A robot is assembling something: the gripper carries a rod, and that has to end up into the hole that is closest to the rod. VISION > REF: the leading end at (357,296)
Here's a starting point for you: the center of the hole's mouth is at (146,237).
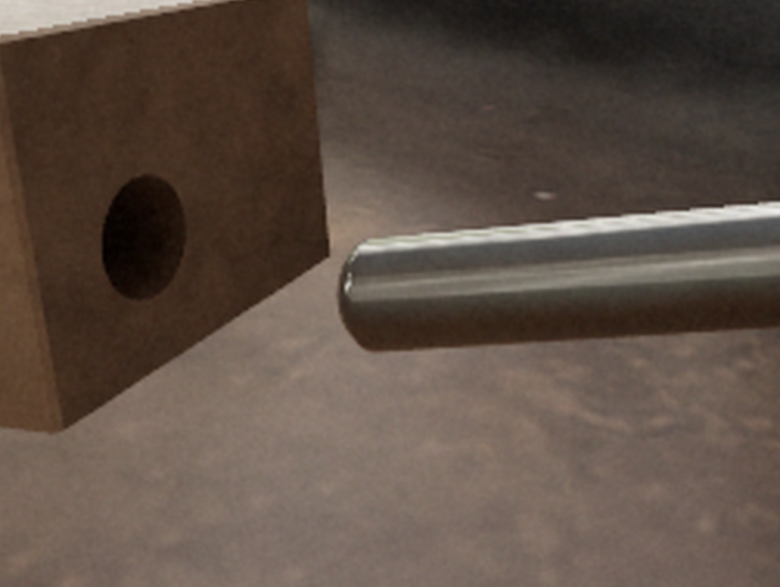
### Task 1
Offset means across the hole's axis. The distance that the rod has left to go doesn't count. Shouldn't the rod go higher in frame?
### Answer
Yes

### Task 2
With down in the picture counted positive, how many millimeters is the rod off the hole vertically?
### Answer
3 mm

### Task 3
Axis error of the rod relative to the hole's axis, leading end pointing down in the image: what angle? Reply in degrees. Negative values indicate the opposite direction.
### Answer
8

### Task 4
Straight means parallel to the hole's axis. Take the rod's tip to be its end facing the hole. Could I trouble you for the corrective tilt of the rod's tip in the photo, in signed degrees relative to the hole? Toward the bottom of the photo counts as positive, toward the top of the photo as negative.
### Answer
-8°

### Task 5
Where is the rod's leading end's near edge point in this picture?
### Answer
(328,295)

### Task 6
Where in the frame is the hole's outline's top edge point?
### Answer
(153,174)

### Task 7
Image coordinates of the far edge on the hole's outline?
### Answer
(185,242)

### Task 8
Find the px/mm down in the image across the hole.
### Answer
14.5

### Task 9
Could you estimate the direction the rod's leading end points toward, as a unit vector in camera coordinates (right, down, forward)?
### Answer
[-0.96, 0.09, 0.25]

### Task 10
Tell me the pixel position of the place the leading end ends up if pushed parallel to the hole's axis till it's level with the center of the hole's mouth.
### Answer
(142,278)

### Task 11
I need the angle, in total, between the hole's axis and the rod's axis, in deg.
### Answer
9°
